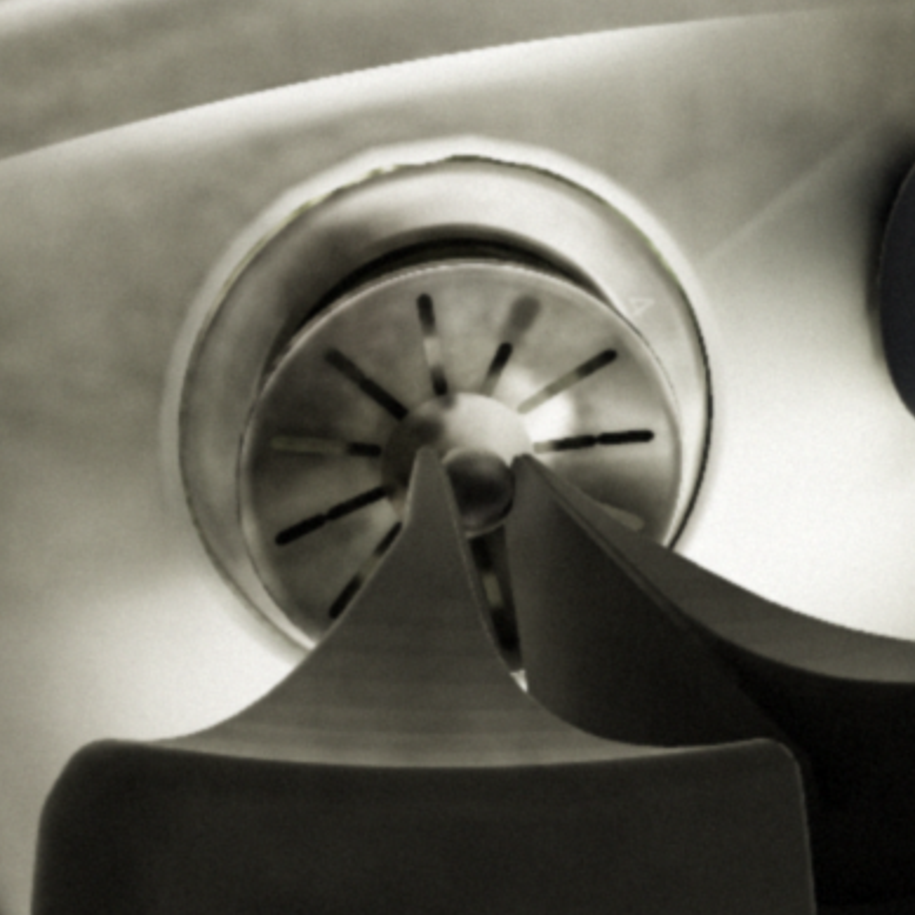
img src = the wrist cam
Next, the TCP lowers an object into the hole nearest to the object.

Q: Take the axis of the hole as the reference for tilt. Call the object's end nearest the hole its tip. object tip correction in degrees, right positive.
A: -5
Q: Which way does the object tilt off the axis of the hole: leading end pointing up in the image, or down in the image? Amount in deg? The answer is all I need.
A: up, 4°
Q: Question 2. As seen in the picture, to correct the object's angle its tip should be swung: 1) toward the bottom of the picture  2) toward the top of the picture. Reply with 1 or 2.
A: 1
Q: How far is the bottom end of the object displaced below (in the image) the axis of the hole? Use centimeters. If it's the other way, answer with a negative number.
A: 0.22
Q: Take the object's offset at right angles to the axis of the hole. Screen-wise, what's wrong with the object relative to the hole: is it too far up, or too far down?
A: It's too far down on the screen.
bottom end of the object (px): [456, 464]
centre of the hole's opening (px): [470, 445]
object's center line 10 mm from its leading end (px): [465, 482]
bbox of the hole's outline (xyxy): [170, 150, 718, 694]
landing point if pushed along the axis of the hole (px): [450, 456]
